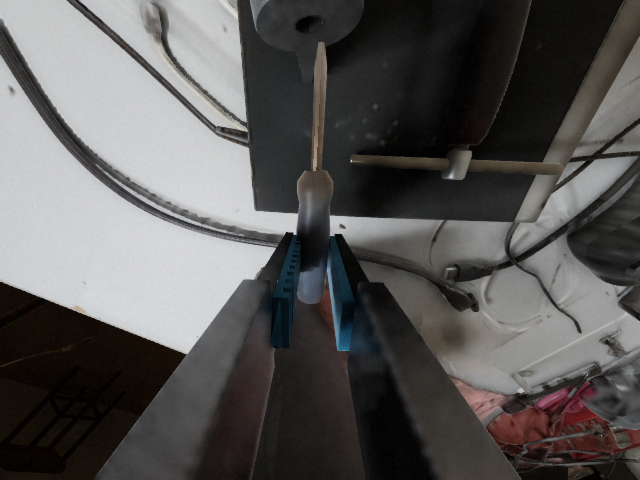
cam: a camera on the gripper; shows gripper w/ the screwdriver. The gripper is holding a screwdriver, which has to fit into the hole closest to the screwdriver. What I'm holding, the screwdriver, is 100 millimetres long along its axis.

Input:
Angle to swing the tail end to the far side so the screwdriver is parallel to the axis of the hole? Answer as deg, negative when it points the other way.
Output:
-1
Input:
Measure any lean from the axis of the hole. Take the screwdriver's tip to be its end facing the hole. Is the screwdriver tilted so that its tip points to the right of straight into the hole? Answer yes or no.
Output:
yes
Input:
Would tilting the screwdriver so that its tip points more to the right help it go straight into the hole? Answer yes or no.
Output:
no
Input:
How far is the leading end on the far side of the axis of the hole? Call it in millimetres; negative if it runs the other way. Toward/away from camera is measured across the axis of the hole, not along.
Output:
+2
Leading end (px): (321, 41)
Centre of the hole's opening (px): (309, 25)
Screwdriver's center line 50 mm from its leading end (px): (315, 205)
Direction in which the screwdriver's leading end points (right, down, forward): [0.05, -0.89, -0.45]
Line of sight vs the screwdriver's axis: 70°
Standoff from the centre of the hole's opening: 3 mm
